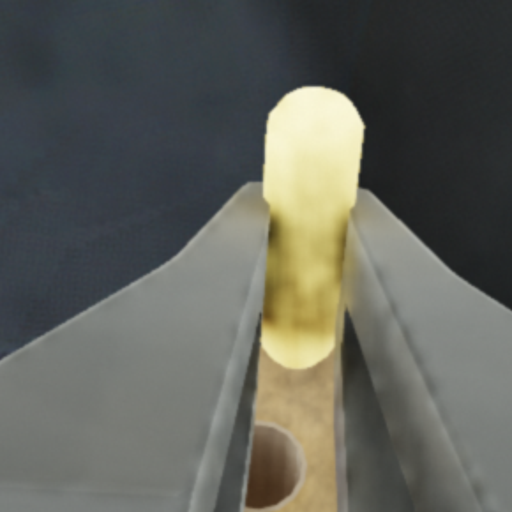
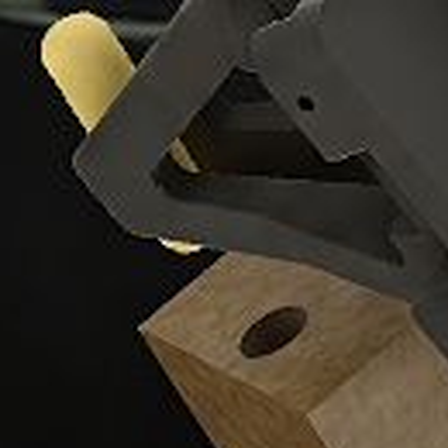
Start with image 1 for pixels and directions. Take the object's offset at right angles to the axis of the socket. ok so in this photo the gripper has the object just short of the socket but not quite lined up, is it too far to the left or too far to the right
too far to the right

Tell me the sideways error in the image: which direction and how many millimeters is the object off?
Right, 4.1 mm

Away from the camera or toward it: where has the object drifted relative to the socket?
Away from it

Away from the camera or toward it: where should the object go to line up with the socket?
Toward it
